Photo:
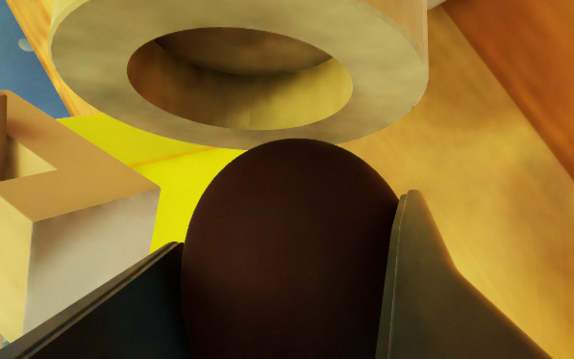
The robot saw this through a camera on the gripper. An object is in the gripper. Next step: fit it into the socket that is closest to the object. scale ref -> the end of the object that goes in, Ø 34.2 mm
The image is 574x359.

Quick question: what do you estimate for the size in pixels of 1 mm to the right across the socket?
6.1
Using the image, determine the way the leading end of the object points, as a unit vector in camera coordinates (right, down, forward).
[-0.14, -0.98, 0.11]
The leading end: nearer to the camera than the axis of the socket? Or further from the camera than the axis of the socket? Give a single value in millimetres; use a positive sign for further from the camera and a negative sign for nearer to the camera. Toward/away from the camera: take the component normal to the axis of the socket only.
4.7
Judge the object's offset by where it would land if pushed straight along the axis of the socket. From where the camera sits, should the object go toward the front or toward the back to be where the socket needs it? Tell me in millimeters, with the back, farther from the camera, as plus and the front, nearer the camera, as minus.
-4.7 mm
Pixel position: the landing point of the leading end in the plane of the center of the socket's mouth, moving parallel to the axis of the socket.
(284, 102)
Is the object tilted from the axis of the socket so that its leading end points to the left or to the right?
left
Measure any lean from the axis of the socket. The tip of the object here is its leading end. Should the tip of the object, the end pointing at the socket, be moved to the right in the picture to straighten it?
Yes
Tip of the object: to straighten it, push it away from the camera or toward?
Away
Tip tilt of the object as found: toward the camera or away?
As found, the tip is tilted 12° toward the camera.
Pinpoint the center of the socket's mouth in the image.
(240, 87)
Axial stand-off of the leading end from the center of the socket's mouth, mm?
7.0 mm
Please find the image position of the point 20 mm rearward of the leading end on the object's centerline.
(299, 259)
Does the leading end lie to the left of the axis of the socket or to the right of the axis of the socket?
right
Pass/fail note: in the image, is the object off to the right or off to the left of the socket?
Off to the right
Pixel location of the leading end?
(282, 140)
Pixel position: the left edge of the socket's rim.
(128, 78)
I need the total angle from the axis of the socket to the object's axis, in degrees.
17
